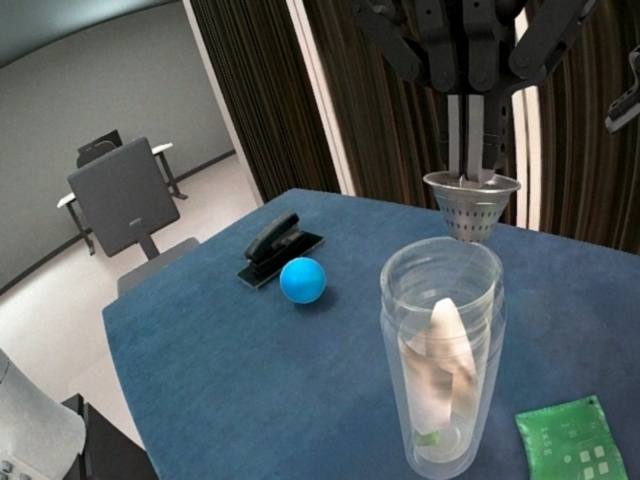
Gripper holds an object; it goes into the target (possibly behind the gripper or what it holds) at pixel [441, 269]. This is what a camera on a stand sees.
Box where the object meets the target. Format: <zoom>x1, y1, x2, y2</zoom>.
<zoom>350, 160, 630, 440</zoom>
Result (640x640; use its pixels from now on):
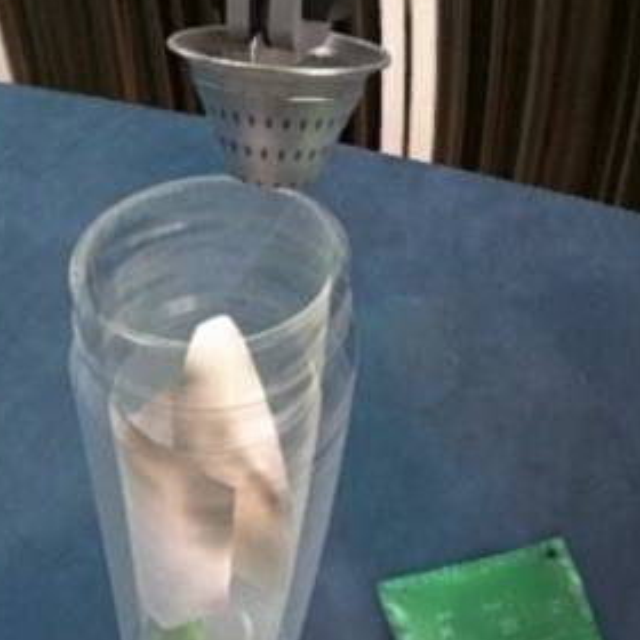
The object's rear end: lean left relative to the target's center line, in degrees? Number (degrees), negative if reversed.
-8
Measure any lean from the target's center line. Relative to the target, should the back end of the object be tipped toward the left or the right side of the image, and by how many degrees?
Toward the left side, 8 degrees
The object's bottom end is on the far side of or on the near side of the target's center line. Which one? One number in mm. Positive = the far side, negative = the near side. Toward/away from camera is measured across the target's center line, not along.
22.0
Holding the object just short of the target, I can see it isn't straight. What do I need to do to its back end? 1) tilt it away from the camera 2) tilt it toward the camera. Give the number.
2
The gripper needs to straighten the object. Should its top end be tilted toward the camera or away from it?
toward
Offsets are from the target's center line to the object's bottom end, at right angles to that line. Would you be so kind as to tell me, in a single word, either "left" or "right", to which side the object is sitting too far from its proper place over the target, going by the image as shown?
right
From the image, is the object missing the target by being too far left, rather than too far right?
No
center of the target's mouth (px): [208, 250]
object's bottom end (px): [271, 171]
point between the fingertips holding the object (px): [281, 6]
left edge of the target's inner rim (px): [85, 255]
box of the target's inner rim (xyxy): [84, 180, 333, 340]
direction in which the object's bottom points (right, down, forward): [0.07, 0.93, 0.36]
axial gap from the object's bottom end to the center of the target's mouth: 3.0 mm
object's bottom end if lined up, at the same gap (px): [207, 237]
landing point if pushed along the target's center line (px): [271, 183]
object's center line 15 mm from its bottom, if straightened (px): [268, 108]
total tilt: 14 degrees
